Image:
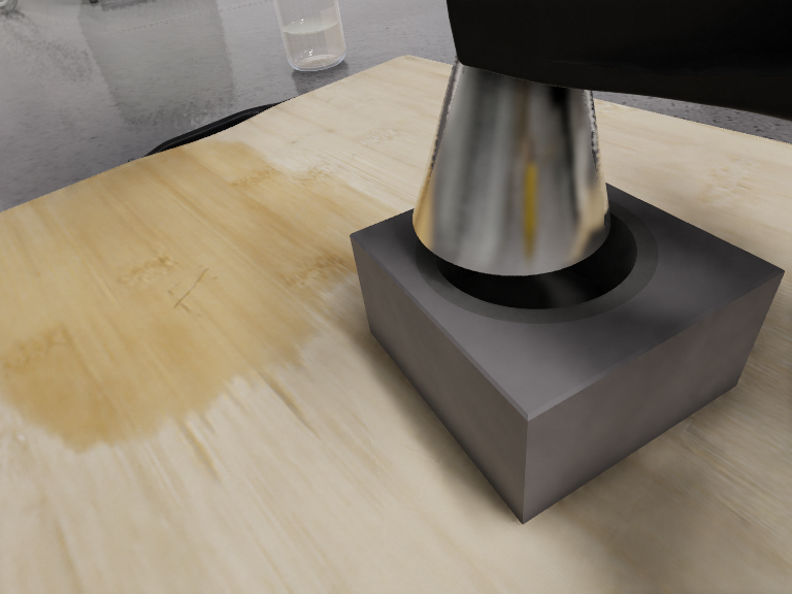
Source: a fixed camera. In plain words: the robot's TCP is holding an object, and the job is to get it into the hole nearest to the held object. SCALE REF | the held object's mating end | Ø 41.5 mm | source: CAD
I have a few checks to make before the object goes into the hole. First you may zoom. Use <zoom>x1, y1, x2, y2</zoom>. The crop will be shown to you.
<zoom>300, 40, 720, 460</zoom>
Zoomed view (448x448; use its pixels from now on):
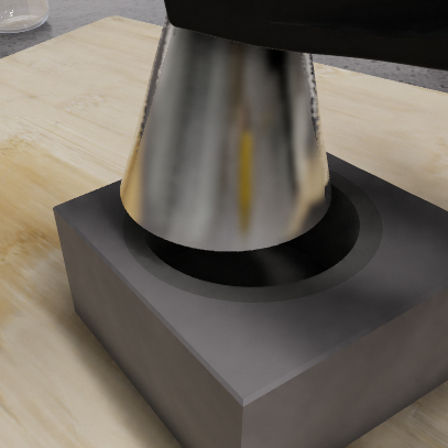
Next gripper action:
Tilt the object's top 2.8° to the left, pivoting on its leading end. Shift the object 5 mm to the right and 2 mm nearer to the camera. Then guide it straight in.
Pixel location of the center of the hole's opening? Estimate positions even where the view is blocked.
(246, 216)
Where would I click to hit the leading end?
(222, 186)
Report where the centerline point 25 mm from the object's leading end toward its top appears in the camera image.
(230, 64)
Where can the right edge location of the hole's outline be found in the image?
(359, 217)
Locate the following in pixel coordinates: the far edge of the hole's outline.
(246, 163)
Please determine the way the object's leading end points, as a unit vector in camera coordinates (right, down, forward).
[0.08, 0.74, 0.67]
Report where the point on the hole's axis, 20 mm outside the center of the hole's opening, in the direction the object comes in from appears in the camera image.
(250, 126)
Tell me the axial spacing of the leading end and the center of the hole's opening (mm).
6 mm
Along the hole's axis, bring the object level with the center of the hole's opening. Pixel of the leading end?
(222, 210)
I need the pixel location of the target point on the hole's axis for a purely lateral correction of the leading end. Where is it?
(247, 192)
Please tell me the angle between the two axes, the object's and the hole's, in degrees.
3.1°
